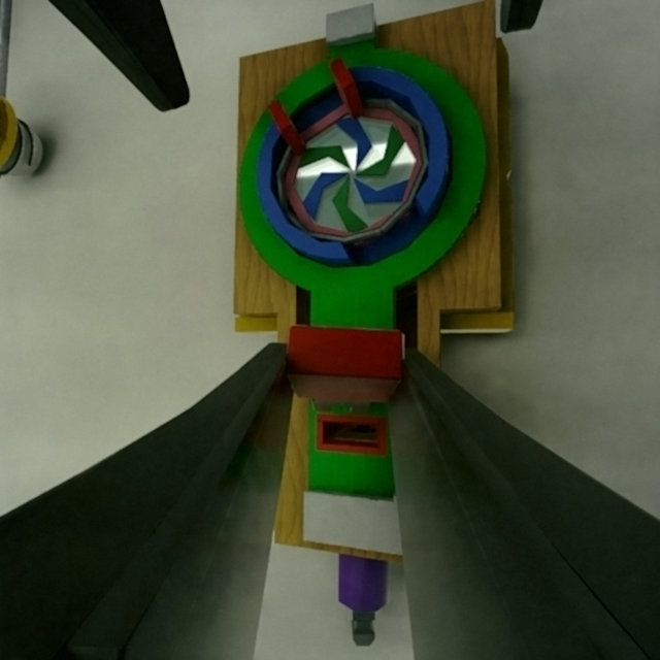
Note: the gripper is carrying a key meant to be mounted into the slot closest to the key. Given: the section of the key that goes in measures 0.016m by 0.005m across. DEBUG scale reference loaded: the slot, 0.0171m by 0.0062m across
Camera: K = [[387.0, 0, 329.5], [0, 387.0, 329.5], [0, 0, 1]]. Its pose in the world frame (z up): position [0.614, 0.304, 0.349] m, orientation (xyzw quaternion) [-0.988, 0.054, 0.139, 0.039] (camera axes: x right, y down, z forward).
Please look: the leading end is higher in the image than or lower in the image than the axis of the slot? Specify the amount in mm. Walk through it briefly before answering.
Leading end at (340,406), slot at (350,433)
Gap along the axis ≈ 4.8 mm
Pushed straight in, it lands at (344,404)
Its miss has a component of 29.0 px toward the top of the picture
Scale that way ≈ 3.16 px/mm
Offset = 29.0 / 3.16 = 9.2 mm
Final answer: higher, 9.2 mm

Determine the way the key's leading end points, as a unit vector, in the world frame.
[-0.29, -0.30, -0.91]

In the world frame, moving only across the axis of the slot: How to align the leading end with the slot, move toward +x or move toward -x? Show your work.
Move to the right ≈ 1.9 mm, along [1.00, -0.10, 0.00]
Move toward the bottom of the picture ≈ 9.2 mm, along [-0.10, -1.00, 0.00]
x: 1.9 × 1.0 + 9.2 × -0.1 = 1.0 mm
Final answer: +x

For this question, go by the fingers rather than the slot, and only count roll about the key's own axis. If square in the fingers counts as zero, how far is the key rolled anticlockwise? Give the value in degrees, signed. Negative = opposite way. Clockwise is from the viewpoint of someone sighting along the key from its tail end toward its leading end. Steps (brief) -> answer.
Across its leading end, its midline runs from (317,405) to (363,407)
Square in the fingers, that would run from (317,405) to (363,407)
So it's rolled about 0°
Final answer: 0

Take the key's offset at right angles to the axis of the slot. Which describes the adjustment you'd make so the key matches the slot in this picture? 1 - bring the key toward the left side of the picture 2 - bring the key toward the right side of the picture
2

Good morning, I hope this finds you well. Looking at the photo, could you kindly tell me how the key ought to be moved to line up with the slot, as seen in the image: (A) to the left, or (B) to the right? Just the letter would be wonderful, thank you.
B

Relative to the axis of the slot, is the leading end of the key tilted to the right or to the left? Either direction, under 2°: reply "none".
left

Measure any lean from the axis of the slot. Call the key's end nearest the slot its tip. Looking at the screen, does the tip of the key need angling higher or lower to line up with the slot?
Higher

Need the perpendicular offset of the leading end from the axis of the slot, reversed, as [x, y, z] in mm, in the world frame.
[0.9, -9.3, 0.0]

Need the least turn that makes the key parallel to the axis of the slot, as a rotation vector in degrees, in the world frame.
[17, -17, 0]
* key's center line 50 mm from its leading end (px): (345,354)
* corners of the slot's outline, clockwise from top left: (324,422), (377,425), (377,446), (323,442)
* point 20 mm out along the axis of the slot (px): (333,448)
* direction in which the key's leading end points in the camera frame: [0.01, 0.38, 0.92]
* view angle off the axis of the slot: 17°
